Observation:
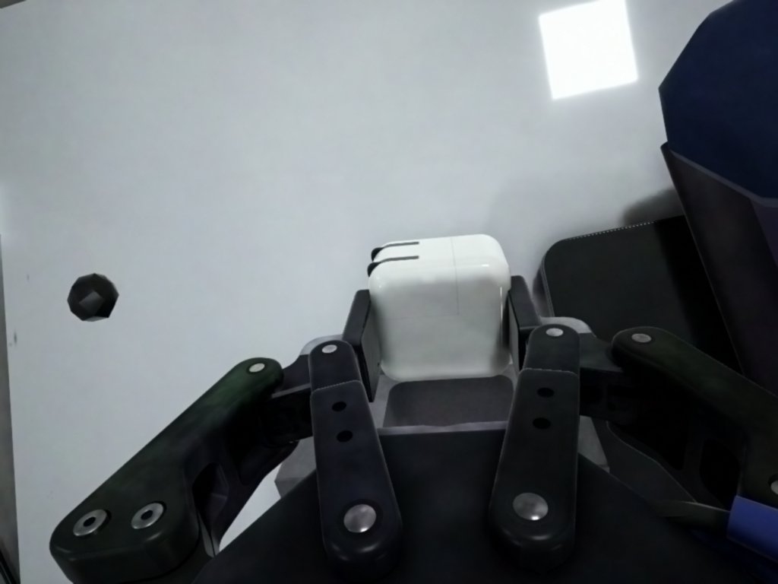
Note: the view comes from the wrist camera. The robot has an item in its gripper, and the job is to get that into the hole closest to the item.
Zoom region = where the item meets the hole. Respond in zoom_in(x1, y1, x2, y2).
zoom_in(220, 150, 560, 490)
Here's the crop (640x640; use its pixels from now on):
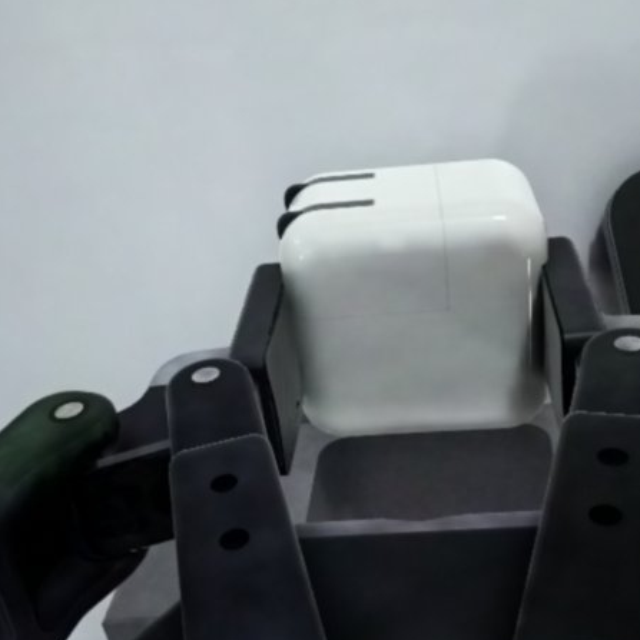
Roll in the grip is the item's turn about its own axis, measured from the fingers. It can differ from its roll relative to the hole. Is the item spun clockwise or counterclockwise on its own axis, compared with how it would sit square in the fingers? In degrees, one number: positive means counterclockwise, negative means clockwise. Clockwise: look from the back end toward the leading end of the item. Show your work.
Across its leading end, its midline runs from (325, 404) to (523, 393)
Square in the fingers, that would run from (325, 403) to (523, 393)
So it's rolled about 1° counterclockwise
Answer: +1
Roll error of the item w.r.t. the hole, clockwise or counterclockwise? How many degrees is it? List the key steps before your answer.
Across its leading end, its midline runs from (325, 404) to (523, 393)
Matched to the hole, that would run from (325, 401) to (524, 396)
So it's rolled about 3° counterclockwise
Answer: Counterclockwise, 3 degrees
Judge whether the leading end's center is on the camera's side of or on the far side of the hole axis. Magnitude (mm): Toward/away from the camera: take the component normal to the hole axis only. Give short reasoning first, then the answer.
Leading end at (423, 398), hole at (431, 478)
Gap along the axis ≈ 12.4 mm
Pushed straight in, it lands at (431, 449)
Its miss has a component of 29.4 px away from the camera
Scale that way ≈ 3.22 px/mm
Offset = 29.4 / 3.22 = 9.1 mm
Answer: Far side, 9.1 mm
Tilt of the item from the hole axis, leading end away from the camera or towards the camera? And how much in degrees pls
Away, 1 degree
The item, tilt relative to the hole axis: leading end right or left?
Left
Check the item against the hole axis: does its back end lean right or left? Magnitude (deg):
Right, 4 degrees
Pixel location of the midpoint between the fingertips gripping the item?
(416, 297)
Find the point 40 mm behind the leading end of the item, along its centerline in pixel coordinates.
(409, 213)
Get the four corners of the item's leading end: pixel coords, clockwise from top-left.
(328, 369), (515, 357), (533, 432), (321, 444)
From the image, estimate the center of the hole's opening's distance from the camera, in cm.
17.9 cm
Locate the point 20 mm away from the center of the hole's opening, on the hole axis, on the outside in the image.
(416, 393)
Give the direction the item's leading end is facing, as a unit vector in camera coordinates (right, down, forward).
[0.12, 0.89, 0.45]
